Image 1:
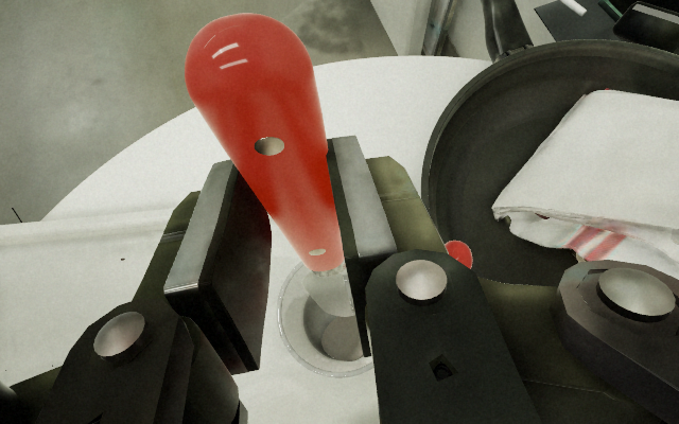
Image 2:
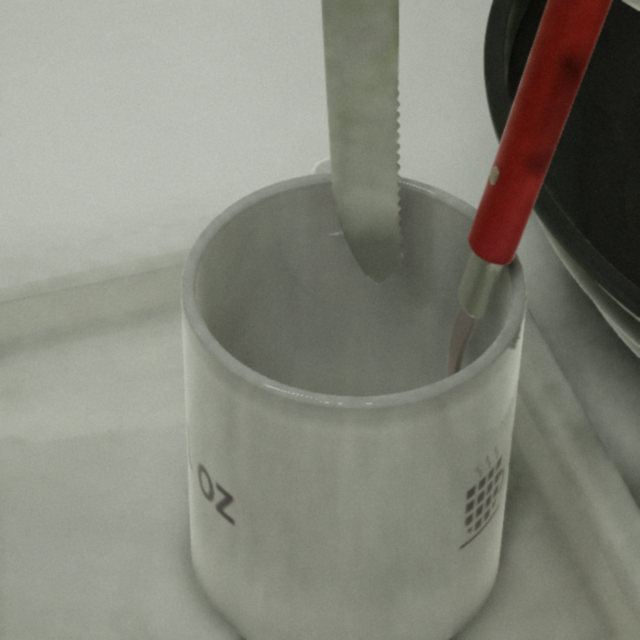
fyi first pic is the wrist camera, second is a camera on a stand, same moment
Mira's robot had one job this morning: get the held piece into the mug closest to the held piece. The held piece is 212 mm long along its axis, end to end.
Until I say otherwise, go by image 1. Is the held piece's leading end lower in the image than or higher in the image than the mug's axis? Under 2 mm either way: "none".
Lower
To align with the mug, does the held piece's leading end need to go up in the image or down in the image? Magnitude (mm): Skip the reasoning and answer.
4 mm up
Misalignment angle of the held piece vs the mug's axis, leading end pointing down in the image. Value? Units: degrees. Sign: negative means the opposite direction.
6
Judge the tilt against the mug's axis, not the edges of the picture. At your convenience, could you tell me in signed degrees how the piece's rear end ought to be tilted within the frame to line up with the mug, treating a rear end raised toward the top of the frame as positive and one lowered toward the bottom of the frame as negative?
-6°
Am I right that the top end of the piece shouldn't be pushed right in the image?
No
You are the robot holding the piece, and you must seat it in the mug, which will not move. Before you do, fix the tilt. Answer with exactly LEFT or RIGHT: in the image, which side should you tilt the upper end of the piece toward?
RIGHT
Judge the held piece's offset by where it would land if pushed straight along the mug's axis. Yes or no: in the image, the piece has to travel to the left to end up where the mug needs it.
Yes
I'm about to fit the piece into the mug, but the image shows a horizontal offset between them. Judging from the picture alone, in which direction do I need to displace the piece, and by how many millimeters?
Left, 5 mm.
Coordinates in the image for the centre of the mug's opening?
x=338, y=309
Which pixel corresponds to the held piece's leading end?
x=346, y=315
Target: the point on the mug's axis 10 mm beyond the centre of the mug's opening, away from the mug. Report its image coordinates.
x=337, y=308
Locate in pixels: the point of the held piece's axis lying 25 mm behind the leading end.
x=343, y=308
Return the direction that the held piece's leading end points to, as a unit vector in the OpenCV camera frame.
[0.09, 0.41, 0.91]
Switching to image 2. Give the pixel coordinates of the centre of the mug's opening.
x=354, y=281
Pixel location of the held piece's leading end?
x=380, y=282
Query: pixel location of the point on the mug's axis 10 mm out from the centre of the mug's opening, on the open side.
x=355, y=249
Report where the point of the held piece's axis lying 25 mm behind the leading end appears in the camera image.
x=377, y=195
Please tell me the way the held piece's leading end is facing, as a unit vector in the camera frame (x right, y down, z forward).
[0.04, 0.78, 0.62]
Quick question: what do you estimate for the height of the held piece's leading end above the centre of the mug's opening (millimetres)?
2
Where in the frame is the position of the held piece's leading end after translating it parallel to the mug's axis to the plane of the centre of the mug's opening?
x=379, y=290
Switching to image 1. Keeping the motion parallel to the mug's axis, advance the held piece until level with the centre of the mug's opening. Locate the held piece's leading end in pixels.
x=346, y=316
